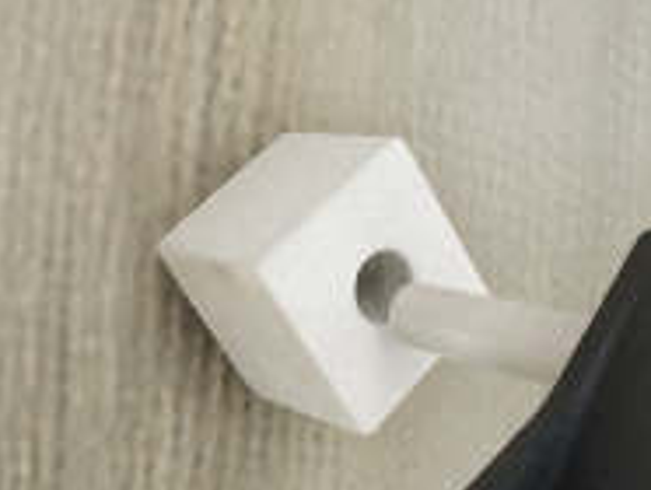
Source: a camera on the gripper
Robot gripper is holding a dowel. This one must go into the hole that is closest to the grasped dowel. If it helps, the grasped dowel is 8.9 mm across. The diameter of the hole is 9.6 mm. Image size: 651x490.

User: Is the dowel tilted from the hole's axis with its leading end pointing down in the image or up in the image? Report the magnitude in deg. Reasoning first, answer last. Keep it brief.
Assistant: Leading end at [412, 314]
20 mm back along its center line: [519, 340]
If it were straight, that would be at [520, 337]
The difference has a component of 2.8 px down in the image
At about 8.25 px/mm, that's 2.8 / 8.25 = 0.3 mm
Its tail end leans asin(0.3 / 20) = 1° that way, so its leading end points up in the image
So: Up, 1°
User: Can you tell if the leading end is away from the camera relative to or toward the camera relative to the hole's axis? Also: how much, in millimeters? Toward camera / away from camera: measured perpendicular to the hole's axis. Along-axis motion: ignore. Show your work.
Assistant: Leading end at [412, 314], hole at [387, 288]
Gap along the axis ≈ 2.2 mm
Pushed straight in, it lands at [402, 311]
Its miss has a component of 19.6 px away from the camera
Scale that way ≈ 5.69 px/mm
Offset = 19.6 / 5.69 = 3.4 mm
So: Away, 3.4 mm
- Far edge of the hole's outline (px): [415, 294]
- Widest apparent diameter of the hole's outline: 77 px
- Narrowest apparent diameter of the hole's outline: 59 px
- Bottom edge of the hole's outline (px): [379, 325]
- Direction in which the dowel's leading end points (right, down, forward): [-0.71, -0.02, 0.70]
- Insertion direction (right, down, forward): [-0.72, -0.01, 0.69]
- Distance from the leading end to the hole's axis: 4.4 mm
